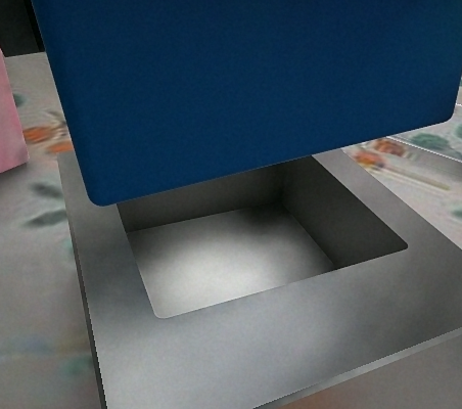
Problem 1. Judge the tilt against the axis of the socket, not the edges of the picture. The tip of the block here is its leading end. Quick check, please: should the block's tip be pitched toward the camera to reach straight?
No
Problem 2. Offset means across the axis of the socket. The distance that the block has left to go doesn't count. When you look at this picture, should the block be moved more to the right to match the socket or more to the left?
right
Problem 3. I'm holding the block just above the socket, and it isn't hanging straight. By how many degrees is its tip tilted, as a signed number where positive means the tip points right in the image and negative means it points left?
6°
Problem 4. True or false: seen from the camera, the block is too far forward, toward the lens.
True
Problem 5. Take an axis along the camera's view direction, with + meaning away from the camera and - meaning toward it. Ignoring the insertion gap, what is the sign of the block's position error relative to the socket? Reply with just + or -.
-
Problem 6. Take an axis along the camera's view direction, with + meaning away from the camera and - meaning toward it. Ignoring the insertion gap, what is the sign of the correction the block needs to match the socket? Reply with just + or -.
+
